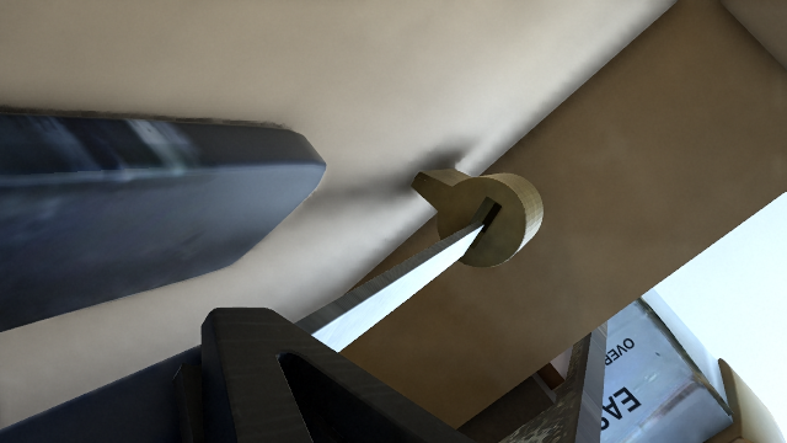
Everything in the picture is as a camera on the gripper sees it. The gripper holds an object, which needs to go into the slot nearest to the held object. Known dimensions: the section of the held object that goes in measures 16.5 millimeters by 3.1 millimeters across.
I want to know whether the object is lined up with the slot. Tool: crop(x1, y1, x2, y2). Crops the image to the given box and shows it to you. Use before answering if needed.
crop(390, 170, 530, 310)
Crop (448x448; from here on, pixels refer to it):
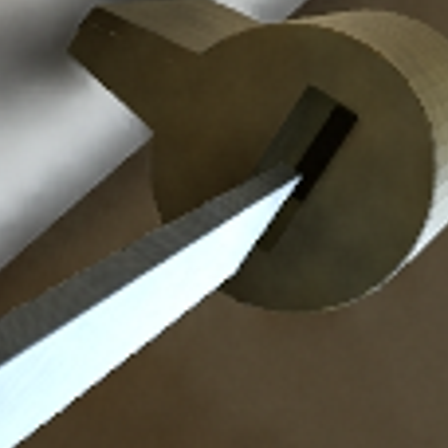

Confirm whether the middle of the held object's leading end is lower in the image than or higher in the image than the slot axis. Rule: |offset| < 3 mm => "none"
Lower

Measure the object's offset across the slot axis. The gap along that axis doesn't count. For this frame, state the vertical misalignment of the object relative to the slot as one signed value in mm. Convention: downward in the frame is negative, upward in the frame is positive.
-5.8 mm

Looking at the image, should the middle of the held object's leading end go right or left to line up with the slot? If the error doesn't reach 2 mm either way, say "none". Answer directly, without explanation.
Right

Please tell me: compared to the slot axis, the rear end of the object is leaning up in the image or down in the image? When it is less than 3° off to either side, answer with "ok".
ok

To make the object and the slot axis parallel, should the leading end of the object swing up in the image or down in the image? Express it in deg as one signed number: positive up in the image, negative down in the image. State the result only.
-1

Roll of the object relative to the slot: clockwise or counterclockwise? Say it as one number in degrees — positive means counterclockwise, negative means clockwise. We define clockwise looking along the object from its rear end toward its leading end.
-2

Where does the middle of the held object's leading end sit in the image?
(258,218)

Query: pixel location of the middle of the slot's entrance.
(288,169)

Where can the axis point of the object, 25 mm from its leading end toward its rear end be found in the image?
(210,250)

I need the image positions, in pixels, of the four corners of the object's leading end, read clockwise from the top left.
(283,161), (302,174), (232,274), (214,261)

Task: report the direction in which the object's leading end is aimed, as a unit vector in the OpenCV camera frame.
[0.33, -0.12, 0.94]

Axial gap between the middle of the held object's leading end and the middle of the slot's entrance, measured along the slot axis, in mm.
Hard to tell from nearly end-on: probably 0 to 25 mm. A side view would settle it.

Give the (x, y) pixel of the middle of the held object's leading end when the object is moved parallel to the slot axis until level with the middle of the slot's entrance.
(263,215)

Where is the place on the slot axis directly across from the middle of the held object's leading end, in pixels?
(283,172)
